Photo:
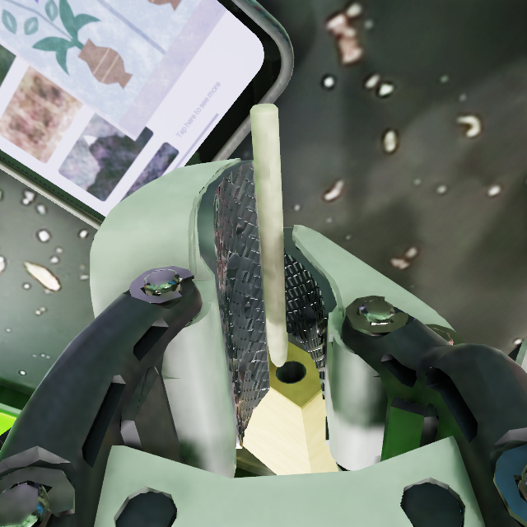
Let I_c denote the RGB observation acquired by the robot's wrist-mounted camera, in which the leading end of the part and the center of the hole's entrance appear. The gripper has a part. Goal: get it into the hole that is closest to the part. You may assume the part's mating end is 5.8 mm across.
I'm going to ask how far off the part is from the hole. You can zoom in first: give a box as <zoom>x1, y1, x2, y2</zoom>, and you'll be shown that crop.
<zoom>240, 250, 390, 400</zoom>
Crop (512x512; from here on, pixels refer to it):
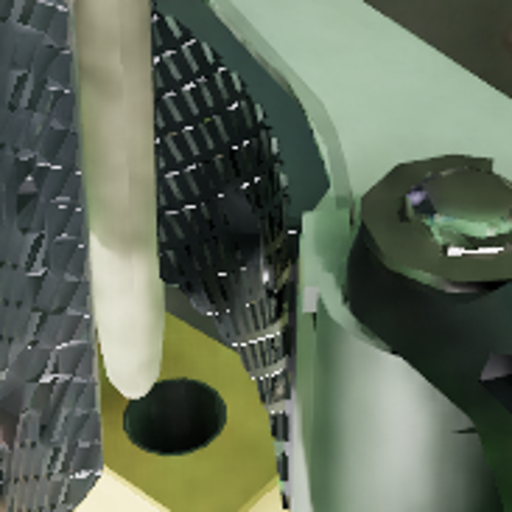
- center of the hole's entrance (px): (174, 416)
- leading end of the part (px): (134, 390)
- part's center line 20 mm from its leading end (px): (122, 194)
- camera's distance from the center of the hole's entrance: 14.3 cm
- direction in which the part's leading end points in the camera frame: [0.06, 0.86, 0.51]
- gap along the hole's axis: 2 mm
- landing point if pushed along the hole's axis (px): (137, 406)
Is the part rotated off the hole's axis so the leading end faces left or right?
left
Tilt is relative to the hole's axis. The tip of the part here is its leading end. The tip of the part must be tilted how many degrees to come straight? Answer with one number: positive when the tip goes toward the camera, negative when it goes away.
-2°
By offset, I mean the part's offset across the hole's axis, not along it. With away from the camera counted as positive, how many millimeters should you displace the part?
-2 mm
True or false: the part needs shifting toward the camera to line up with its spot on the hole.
True
